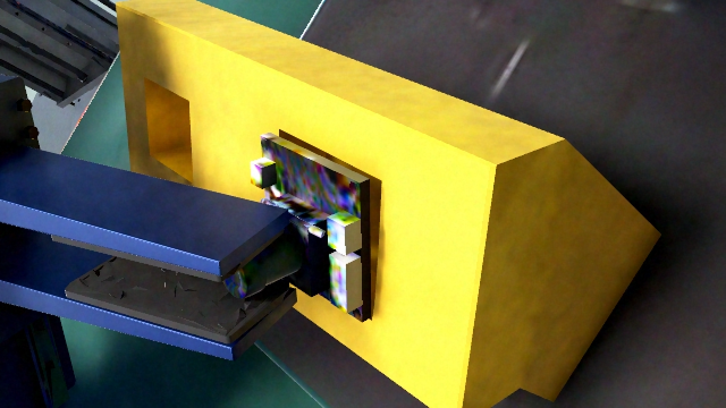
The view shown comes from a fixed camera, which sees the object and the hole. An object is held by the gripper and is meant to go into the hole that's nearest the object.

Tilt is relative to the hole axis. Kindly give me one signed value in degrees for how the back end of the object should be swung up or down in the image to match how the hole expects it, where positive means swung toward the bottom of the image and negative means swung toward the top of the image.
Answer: -2°

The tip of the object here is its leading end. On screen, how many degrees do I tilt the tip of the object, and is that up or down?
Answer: 2°, down

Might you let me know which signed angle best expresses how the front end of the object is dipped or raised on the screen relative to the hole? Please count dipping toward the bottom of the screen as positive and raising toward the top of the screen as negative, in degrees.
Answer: -2°

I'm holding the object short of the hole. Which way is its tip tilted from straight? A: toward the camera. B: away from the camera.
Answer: A

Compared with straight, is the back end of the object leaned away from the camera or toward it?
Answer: Away from the camera

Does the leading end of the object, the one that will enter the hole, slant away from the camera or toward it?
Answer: toward

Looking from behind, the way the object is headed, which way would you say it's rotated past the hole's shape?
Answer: Counterclockwise.
